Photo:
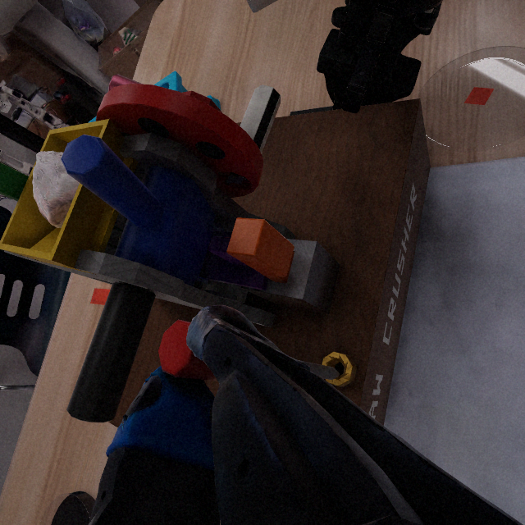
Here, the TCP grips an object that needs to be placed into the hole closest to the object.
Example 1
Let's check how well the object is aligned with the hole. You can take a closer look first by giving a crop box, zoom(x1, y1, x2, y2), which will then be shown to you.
zoom(290, 320, 390, 420)
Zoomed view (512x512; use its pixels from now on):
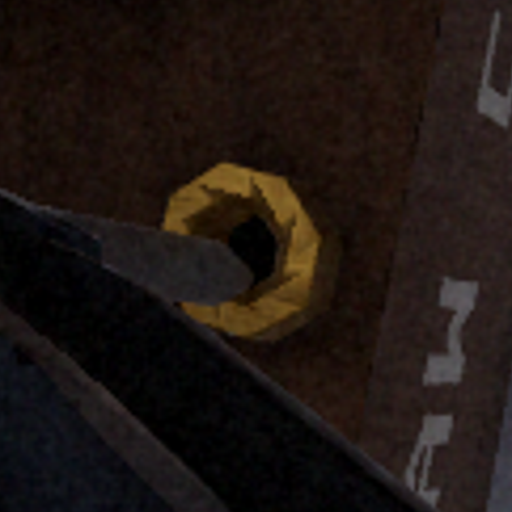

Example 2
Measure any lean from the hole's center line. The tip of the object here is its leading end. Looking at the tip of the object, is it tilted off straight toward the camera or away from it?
Toward

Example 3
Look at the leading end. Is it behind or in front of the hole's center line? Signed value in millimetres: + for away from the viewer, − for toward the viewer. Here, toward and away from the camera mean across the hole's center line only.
-1.8

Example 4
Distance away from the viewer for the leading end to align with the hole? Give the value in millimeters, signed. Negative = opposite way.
+1.8

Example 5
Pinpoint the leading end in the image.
(243, 278)

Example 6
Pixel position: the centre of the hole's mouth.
(236, 248)

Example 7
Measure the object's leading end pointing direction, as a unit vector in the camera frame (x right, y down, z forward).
[0.61, 0.31, 0.73]

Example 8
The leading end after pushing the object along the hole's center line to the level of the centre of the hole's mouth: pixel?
(252, 279)
